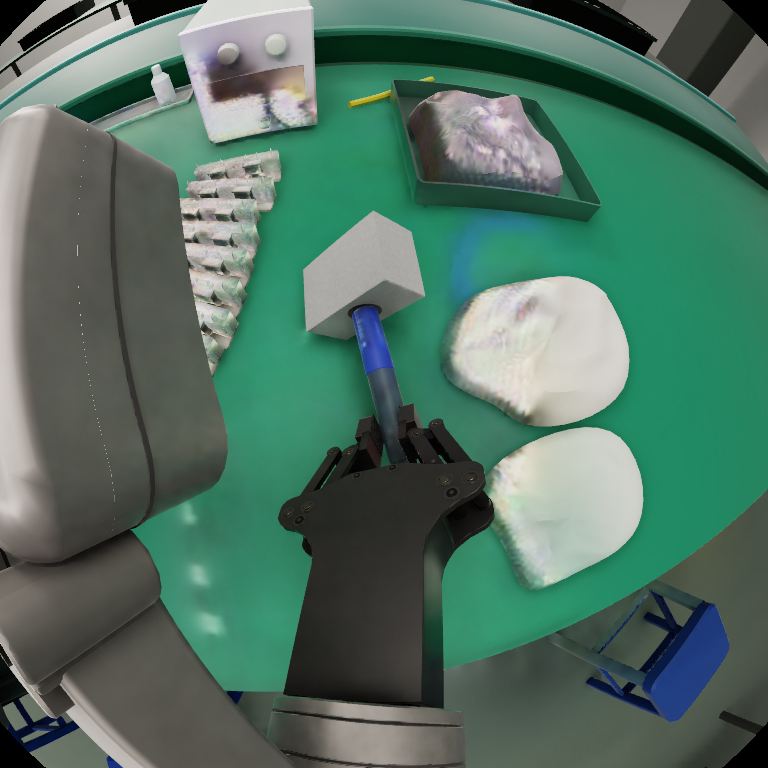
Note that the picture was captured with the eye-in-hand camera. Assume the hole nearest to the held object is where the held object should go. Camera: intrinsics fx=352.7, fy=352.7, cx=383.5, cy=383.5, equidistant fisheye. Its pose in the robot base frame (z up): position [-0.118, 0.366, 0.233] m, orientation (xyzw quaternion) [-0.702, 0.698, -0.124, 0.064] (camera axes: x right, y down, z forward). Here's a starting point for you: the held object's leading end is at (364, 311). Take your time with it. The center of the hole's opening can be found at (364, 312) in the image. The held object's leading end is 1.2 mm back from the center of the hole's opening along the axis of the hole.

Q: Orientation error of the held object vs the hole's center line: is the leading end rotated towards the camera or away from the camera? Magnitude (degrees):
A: Away, 1 deg
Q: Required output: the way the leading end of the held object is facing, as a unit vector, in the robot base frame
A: [0.97, 0.24, -0.03]
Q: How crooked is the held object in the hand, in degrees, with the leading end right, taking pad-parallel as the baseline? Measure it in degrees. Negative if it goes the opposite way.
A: -1
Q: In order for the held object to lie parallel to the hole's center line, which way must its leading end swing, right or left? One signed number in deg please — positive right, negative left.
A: +7
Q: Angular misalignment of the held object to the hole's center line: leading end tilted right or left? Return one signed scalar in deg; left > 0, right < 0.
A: +7
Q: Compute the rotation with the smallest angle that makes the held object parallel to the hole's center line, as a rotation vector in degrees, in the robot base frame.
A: [0, -2, -7]
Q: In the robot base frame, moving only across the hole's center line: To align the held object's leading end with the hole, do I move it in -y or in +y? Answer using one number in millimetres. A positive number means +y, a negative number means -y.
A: -1
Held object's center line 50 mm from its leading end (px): (383, 384)
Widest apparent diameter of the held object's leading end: 26 px
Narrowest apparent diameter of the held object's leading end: 12 px
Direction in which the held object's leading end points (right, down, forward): [-0.25, -0.93, 0.27]
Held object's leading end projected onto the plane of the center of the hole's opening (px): (364, 310)
